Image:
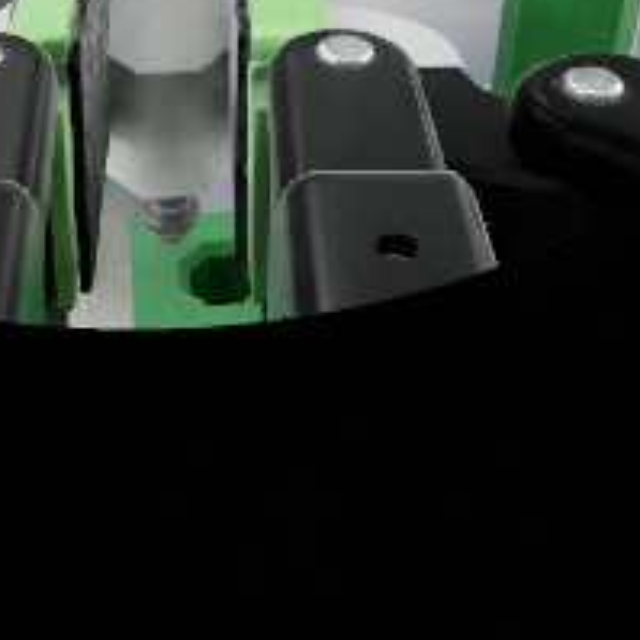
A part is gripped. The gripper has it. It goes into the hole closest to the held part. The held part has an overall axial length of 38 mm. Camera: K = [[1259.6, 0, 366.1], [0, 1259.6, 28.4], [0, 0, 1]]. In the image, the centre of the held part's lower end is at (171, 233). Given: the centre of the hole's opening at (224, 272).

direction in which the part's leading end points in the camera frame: [-0.09, 0.71, 0.69]
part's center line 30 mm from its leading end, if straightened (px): (162, 39)
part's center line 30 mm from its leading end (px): (167, 70)
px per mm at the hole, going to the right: 7.6

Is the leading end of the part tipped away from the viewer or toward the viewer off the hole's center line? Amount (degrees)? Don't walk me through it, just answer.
away, 10.0°
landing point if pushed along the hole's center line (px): (174, 280)

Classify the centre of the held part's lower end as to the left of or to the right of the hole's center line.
left

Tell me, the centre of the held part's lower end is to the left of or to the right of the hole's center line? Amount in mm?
left, 6.6 mm

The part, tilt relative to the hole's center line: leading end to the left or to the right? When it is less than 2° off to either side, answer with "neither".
neither
